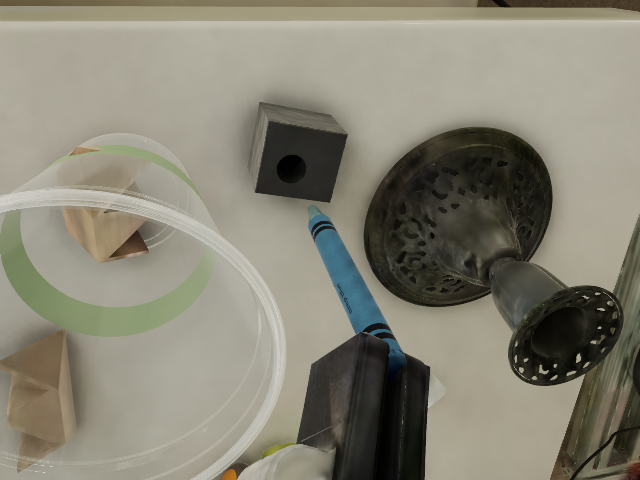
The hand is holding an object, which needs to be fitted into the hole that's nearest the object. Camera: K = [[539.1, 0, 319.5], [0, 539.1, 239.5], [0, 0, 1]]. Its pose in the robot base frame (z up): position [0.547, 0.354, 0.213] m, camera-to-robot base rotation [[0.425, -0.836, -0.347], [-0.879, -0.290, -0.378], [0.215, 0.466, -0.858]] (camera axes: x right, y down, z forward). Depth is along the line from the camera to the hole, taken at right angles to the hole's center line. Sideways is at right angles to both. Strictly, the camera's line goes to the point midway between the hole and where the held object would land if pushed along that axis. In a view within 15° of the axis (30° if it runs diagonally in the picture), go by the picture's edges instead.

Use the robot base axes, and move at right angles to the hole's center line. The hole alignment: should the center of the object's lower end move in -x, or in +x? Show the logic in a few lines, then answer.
Move right ≈ -0.3 mm, along [0.75, -0.66, 0.00]
Move away from the camera ≈ -6.7 mm, along [-0.66, -0.75, 0.00]
x: -0.3 × 0.75 + -6.7 × -0.66 = 4.2 mm
So: +x
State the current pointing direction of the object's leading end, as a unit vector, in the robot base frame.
[0.00, 0.01, -1.00]
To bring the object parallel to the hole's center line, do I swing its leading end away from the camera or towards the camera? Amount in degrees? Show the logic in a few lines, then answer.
Leading end at (311, 208)
50 mm back along its center line: (352, 290)
If it were straight, that would be at (350, 288)
The difference has a component of 1.6 px away from the camera
At about 3.08 px/mm, that's 1.6 / 3.08 = 0.5 mm
Its back end leans asin(0.5 / 50) = 1° that way, so its leading end points towards the camera
So: 1° away
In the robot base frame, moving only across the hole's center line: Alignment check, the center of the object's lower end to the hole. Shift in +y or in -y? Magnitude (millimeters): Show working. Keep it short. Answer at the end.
Move right ≈ -0.3 mm, along [0.75, -0.66, 0.00]
Move away from the camera ≈ -6.7 mm, along [-0.66, -0.75, 0.00]
y: -0.3 × -0.66 + -6.7 × -0.75 = 5.2 mm
So: 5.2 mm +y
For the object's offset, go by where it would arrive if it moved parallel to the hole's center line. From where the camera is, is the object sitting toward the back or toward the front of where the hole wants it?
back
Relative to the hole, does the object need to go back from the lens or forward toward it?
Forward toward the lens, 6.7 mm.
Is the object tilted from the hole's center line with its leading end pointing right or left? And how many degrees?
0°
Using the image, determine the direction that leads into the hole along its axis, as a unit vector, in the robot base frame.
[0.00, 0.00, -1.00]
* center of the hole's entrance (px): (291, 169)
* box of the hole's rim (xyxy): [276, 154, 306, 183]
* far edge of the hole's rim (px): (297, 181)
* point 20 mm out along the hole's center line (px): (301, 190)
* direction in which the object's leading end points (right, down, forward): [-0.22, -0.47, 0.85]
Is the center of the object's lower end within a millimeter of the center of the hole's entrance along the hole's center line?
no
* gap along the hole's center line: 22.5 mm
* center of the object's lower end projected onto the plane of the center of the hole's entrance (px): (299, 183)
